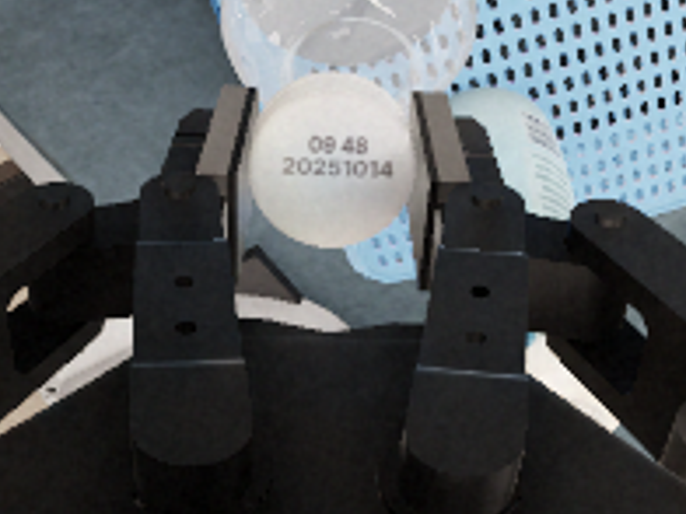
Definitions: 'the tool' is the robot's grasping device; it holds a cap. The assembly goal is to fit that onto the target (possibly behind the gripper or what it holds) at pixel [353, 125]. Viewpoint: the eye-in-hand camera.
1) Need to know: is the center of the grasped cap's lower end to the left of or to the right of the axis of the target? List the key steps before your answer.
Leading end at [331, 151], target at [353, 125]
Gap along the axis ≈ 8.7 mm
Pushed straight on, it lands at [331, 123]
Its miss has a component of 21.8 px left
Scale that way ≈ 5.16 px/mm
Offset = 21.8 / 5.16 = 4.2 mm
Final answer: Left
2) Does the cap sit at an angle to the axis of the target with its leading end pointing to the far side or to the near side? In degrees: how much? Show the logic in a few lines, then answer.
Leading end at [331, 151]
10 mm back along its center line: [332, 164]
If it were straight, that would be at [331, 185]
The difference has a component of 17.8 px to the near side
At about 4.32 px/mm, that's 17.8 / 4.32 = 4.1 mm
Its tail end leans asin(4.1 / 10) = 24° that way, so its leading end points to the far side
Final answer: Far side, 24 degrees
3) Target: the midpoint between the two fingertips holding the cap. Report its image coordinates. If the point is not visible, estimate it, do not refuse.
[332, 147]
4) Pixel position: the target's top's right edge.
[417, 122]
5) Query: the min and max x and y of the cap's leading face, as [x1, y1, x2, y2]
[250, 71, 412, 227]
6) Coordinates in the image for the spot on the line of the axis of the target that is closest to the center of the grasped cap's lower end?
[354, 152]
